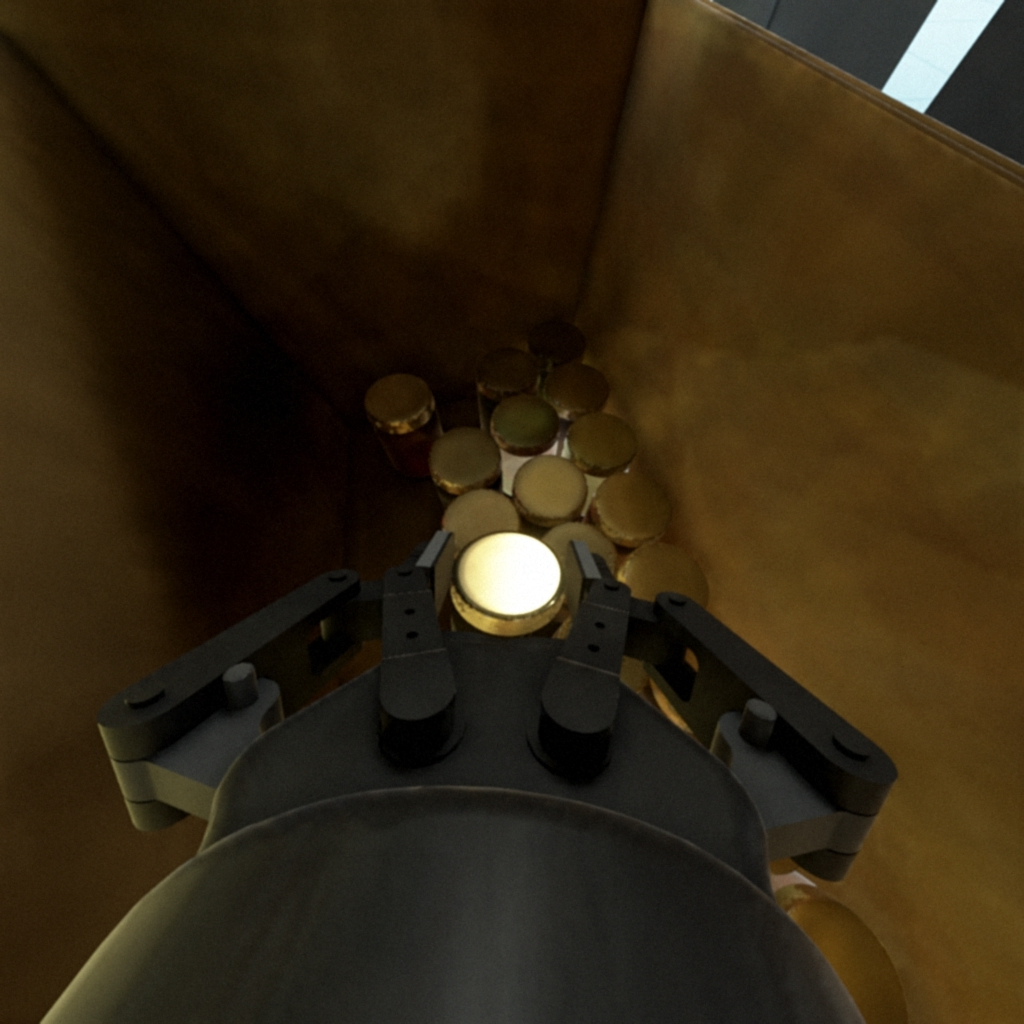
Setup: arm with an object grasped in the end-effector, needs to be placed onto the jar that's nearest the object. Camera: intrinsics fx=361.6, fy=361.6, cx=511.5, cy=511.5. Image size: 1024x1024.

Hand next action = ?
Tilt the object's rear end 3° to the left and 21° toward the bottom of the picture, pivoting on its bottom. Shift the object 9.6 mm to the left and 3.0 mm toward the bottom of the picture. Then guide it straight on.
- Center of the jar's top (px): [491, 609]
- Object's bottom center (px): [507, 584]
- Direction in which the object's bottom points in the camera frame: [-0.05, 0.73, 0.68]
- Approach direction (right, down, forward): [0.00, 0.44, 0.90]
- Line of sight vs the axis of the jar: 11°

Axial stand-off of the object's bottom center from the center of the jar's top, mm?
Unclear when looking along the axis: probably 33 to 55 mm. A look from the side would settle it.
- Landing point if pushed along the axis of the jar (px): [508, 604]
